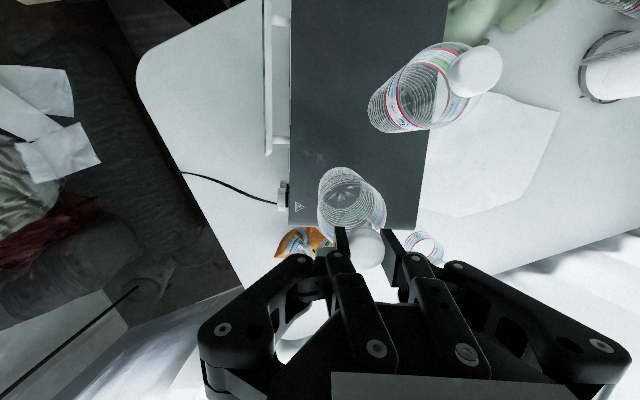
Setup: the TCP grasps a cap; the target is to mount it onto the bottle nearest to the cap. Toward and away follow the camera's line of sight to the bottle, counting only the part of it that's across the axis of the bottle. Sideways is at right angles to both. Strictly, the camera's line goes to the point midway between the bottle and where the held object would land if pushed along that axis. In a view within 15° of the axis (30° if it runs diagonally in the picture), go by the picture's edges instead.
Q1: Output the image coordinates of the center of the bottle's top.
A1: (357,228)

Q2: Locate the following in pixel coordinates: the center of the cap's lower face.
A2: (362,244)

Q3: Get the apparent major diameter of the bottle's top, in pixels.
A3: 37 px

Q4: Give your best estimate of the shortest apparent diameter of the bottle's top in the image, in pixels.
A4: 34 px

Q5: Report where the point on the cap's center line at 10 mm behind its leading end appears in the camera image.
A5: (364,253)

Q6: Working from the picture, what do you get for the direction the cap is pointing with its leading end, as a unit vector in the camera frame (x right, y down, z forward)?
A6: [0.01, -0.40, 0.92]

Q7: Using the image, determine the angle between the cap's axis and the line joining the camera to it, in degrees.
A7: 35°

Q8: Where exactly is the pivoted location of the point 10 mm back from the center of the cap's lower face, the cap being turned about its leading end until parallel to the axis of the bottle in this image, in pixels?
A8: (364,251)

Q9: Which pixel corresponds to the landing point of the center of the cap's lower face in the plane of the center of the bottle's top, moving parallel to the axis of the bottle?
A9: (358,233)

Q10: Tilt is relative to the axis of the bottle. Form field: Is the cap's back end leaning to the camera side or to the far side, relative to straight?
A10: The back end leans 9° to the far side.

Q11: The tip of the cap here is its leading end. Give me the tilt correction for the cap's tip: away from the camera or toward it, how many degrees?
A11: Away from the camera, 9°

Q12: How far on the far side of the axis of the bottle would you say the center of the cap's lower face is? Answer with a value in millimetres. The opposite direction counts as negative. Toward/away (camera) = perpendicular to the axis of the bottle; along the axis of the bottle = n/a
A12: 3.5
